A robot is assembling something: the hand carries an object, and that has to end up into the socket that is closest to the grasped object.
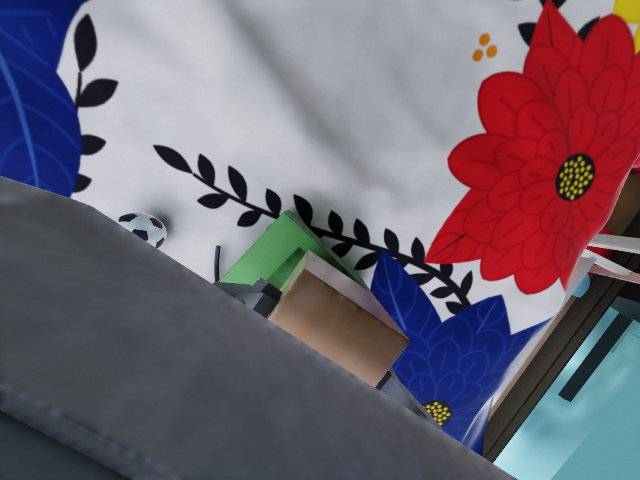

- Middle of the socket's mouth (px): (300, 299)
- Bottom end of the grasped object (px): (318, 303)
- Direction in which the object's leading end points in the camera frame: [-0.03, -0.10, 1.00]
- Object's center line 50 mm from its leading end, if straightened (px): (322, 356)
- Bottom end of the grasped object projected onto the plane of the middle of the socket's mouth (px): (317, 294)
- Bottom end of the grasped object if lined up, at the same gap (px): (299, 308)
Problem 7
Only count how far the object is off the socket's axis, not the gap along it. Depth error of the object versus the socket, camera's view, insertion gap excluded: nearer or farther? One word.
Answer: nearer
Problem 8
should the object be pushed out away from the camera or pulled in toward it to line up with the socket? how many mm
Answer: pushed out away from the camera, 4.1 mm
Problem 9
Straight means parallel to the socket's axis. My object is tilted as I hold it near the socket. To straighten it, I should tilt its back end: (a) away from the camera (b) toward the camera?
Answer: a
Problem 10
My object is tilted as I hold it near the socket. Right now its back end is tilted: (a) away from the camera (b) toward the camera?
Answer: b
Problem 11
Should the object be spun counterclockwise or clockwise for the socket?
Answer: Clockwise
